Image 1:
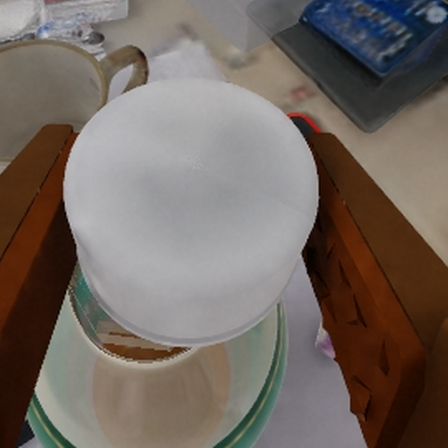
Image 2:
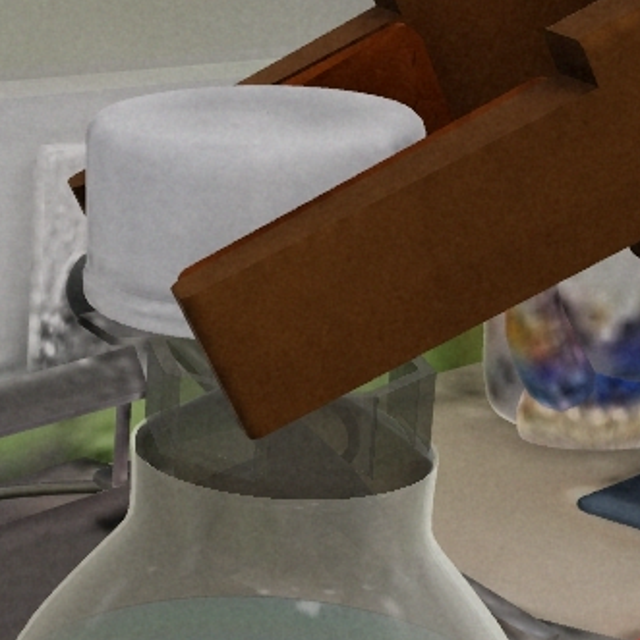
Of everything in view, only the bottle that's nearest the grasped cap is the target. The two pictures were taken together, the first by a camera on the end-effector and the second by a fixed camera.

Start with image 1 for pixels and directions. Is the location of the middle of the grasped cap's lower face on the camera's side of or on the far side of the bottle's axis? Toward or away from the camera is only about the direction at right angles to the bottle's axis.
far side

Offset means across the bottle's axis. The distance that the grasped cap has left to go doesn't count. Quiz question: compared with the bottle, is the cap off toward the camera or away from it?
Away from it

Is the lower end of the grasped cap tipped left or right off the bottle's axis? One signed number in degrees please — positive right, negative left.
0

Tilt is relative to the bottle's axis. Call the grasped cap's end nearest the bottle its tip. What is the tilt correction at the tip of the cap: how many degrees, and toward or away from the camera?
4° away from the camera

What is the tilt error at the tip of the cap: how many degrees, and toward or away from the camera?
4° toward the camera
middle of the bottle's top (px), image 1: (149, 246)
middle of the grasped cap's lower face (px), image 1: (189, 225)
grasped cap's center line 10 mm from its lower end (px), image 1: (192, 188)
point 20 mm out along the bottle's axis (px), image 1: (142, 182)
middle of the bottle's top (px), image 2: (290, 355)
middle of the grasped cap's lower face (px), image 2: (257, 291)
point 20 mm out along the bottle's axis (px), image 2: (305, 127)
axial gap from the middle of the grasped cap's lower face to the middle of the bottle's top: 4.2 mm
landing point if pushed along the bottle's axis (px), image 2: (254, 337)
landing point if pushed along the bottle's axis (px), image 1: (188, 236)
